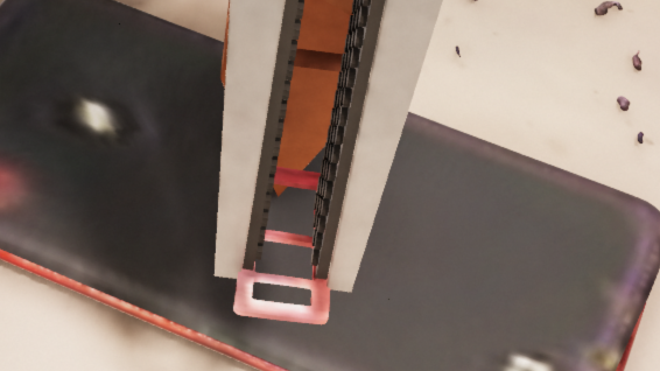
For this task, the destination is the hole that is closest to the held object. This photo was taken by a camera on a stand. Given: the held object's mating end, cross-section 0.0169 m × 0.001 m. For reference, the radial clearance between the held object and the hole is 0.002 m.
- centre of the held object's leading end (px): (293, 169)
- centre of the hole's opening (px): (300, 57)
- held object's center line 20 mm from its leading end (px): (290, 242)
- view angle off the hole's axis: 43 degrees
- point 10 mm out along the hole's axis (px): (297, 92)
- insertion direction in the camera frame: [0.02, -0.73, 0.68]
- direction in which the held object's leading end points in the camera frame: [-0.01, -0.64, 0.77]
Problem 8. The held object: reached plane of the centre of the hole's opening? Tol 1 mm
no
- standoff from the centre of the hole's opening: 34 mm
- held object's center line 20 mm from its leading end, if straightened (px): (287, 252)
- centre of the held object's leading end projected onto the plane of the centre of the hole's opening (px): (302, 46)
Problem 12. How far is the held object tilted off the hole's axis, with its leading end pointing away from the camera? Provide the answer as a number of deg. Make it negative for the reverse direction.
7
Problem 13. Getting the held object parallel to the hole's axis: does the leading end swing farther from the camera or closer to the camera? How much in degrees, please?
7 degrees closer
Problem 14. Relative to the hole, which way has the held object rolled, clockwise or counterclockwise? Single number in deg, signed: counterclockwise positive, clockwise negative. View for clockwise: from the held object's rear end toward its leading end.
-5
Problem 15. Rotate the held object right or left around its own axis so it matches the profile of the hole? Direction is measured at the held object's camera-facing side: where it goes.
left
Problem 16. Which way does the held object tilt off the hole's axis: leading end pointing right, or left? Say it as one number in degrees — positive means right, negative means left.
-1
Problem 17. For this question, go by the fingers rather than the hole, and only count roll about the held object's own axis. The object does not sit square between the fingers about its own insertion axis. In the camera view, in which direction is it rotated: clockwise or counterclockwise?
Clockwise
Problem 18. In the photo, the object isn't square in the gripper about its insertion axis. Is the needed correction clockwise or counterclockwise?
Counterclockwise
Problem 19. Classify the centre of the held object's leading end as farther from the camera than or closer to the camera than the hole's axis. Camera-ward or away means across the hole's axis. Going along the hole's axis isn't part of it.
closer
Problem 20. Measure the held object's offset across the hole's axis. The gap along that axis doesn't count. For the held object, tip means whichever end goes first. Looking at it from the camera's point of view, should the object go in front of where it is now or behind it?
behind
